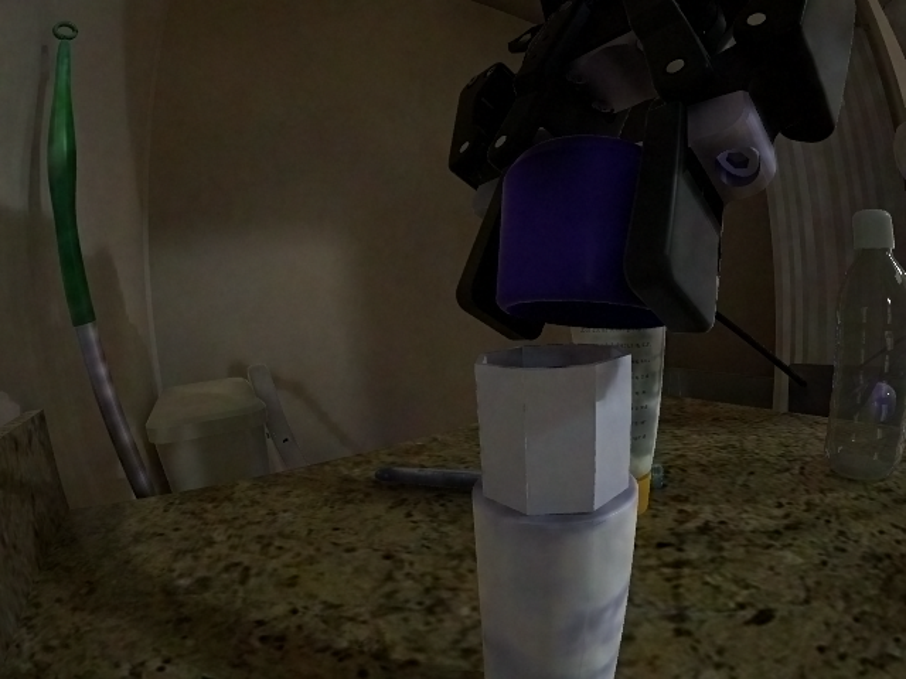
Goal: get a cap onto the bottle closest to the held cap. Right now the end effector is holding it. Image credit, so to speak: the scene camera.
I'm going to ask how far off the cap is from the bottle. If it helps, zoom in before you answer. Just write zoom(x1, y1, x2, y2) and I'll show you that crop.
zoom(370, 60, 790, 480)
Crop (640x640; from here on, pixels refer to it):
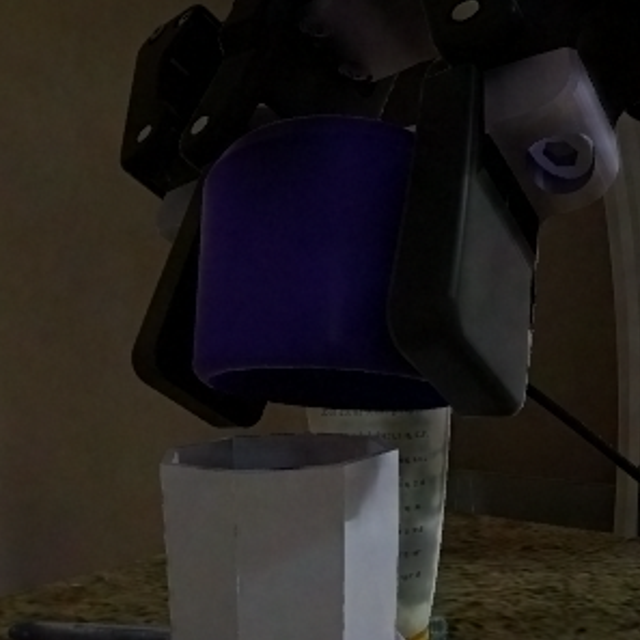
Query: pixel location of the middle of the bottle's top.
(276, 449)
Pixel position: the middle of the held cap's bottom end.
(334, 394)
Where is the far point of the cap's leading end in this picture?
(327, 410)
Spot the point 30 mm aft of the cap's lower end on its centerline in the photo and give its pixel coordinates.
(340, 175)
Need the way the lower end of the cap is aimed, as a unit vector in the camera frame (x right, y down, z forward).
[-0.09, 0.99, -0.07]
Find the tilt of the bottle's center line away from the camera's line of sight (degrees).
81.0 degrees
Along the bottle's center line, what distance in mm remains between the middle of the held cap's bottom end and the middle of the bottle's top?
7 mm
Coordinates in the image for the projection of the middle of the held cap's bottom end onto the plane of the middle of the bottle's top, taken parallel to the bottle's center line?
(337, 447)
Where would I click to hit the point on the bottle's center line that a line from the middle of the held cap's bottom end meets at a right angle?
(273, 396)
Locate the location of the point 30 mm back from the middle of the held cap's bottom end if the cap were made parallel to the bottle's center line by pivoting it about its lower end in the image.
(314, 159)
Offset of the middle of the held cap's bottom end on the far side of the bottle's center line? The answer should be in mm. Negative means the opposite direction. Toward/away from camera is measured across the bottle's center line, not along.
-1
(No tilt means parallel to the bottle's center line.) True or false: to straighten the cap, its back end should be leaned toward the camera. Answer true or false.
true
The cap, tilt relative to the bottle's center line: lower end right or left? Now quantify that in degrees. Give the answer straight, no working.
Left, 6.8 degrees
